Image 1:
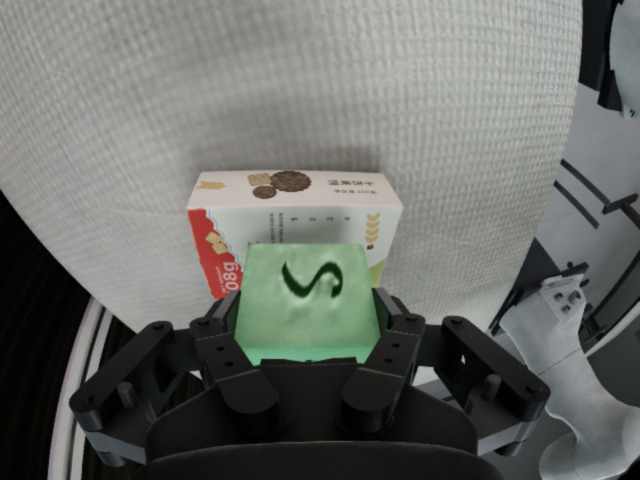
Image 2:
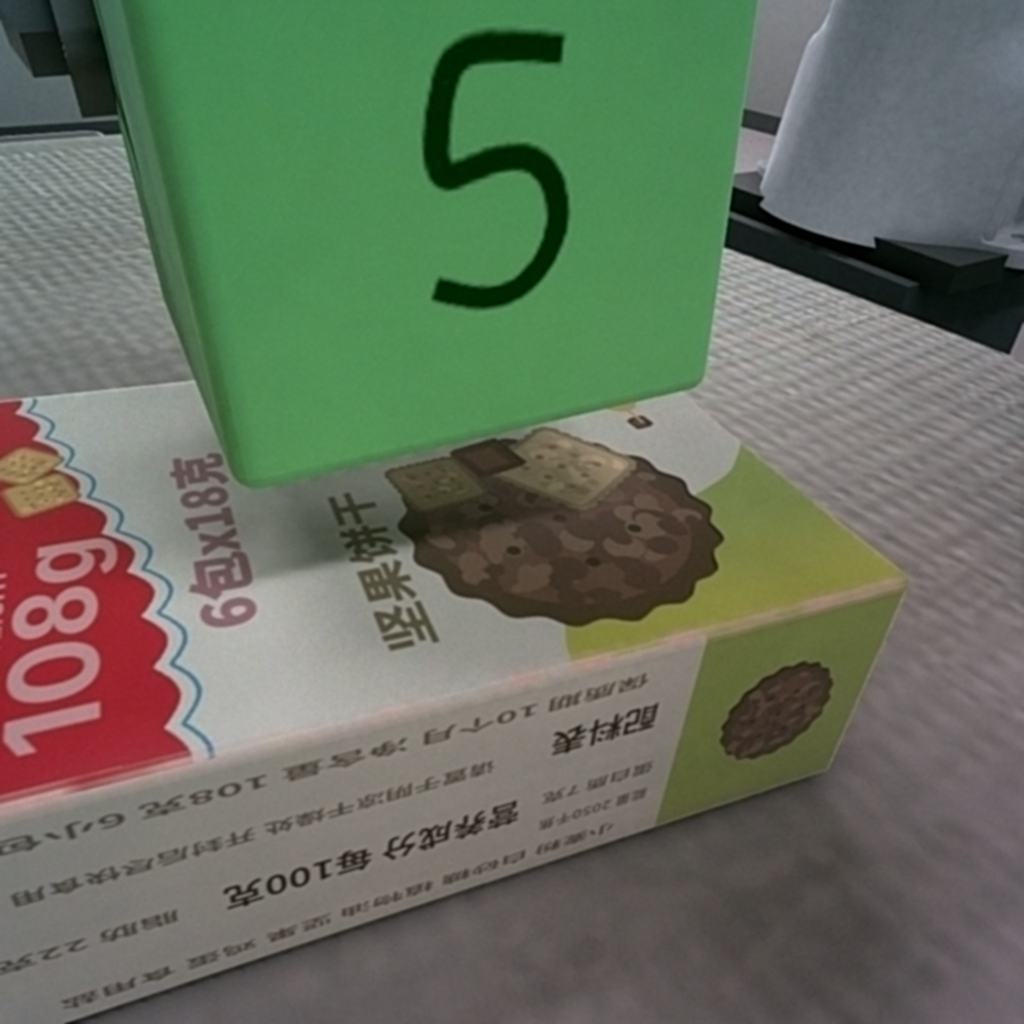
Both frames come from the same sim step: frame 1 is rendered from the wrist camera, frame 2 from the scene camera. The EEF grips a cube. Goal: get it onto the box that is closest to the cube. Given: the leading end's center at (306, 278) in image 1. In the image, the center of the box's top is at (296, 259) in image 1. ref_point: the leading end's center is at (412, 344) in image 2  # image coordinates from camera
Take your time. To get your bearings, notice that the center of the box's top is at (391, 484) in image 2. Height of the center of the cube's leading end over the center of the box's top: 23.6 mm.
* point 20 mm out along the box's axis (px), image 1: (298, 280)
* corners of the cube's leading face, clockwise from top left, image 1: (248, 241), (366, 242), (351, 306), (260, 306)
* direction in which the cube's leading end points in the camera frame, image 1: [-0.04, -0.68, 0.74]
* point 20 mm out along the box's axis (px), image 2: (391, 382)
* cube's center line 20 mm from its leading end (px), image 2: (403, 225)
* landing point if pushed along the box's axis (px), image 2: (411, 463)
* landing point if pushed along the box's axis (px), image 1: (303, 254)
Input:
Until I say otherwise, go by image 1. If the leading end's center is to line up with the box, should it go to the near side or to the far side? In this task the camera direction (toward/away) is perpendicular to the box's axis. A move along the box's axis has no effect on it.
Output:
far side
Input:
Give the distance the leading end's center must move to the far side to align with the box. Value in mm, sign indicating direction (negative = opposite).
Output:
5
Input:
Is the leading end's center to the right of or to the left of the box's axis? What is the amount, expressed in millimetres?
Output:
6 mm right
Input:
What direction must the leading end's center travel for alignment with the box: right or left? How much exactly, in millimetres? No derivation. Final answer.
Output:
6 mm left
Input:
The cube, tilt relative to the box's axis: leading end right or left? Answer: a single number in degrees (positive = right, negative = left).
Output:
4.6
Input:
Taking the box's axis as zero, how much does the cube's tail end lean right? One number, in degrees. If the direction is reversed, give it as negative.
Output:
-4.6
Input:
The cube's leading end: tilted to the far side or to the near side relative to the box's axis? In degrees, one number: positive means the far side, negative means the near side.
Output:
0.8
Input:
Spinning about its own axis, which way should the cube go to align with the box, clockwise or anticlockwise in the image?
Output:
It should go clockwise.
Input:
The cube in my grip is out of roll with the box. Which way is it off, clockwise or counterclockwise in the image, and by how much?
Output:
Counterclockwise, by 1.7°.
